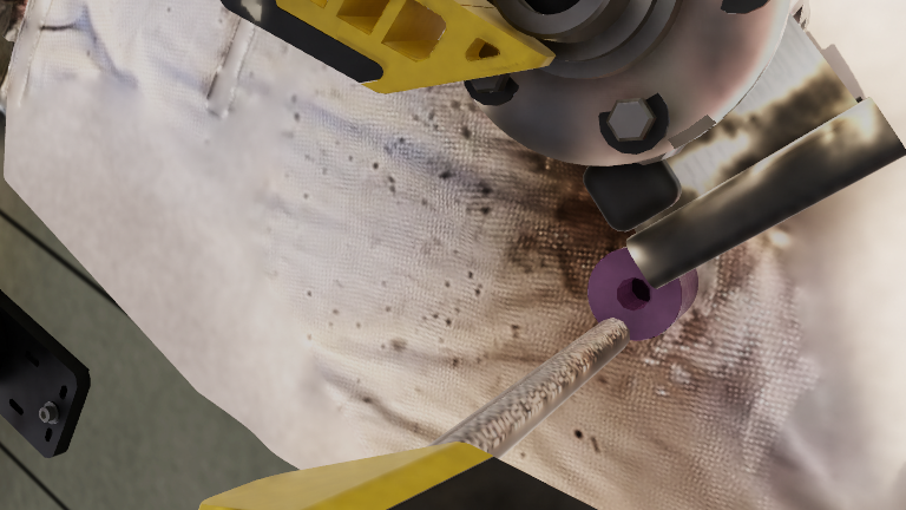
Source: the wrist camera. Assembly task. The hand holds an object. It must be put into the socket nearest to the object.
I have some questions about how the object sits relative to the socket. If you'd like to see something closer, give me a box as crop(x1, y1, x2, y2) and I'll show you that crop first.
crop(550, 260, 700, 410)
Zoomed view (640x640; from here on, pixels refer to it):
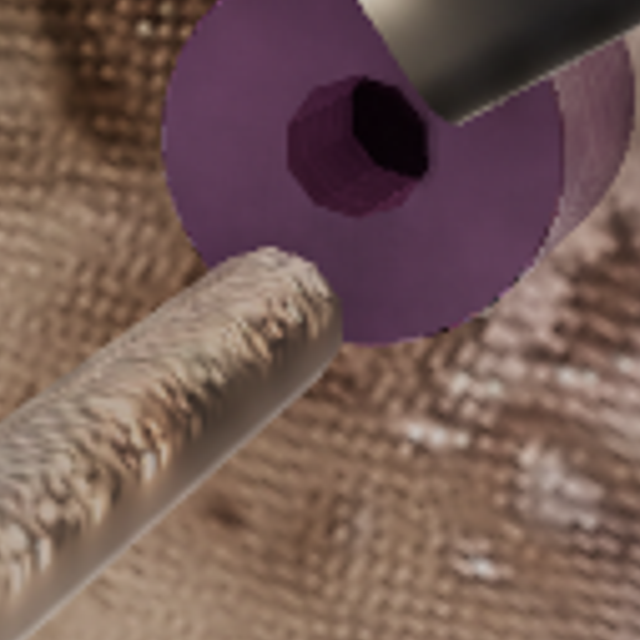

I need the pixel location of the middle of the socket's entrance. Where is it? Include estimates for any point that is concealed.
(356, 147)

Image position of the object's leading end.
(277, 315)

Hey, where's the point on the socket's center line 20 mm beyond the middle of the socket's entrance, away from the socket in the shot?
(303, 178)

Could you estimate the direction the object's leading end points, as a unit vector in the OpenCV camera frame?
[0.47, -0.13, 0.87]

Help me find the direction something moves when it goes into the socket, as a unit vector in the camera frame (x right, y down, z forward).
[0.44, -0.08, 0.89]

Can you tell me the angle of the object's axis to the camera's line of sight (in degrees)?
21 deg

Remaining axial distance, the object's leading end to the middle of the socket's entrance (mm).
Can't tell exactly from nearly end-on: probably 1 to 31 mm. A side view would settle it.

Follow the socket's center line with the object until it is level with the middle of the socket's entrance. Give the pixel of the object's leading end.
(346, 264)

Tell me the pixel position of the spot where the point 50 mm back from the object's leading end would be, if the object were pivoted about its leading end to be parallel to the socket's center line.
(96, 445)

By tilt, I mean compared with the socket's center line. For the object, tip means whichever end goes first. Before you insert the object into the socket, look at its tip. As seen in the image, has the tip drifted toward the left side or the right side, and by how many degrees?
The right side, 2 degrees

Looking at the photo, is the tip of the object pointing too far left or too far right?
It's pointing too far right.

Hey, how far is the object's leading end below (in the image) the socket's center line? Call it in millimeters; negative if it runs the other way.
10.6

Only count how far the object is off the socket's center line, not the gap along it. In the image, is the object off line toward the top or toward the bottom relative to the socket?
Toward the bottom

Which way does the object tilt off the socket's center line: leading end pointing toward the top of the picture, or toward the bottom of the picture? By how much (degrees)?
Up, 3 deg

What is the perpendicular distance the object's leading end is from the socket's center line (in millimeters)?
10.7 mm
